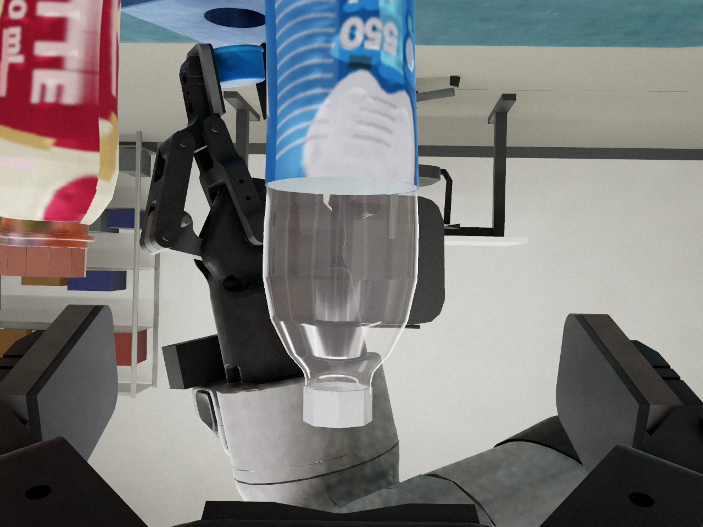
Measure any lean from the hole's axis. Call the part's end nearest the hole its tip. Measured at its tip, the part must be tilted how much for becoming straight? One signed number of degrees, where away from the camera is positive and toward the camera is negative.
+4°
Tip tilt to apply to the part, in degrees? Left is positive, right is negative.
-10°
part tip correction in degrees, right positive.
10
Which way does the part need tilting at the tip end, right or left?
Right
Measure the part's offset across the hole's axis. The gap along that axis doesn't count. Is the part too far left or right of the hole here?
left
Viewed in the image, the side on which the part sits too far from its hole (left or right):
Left
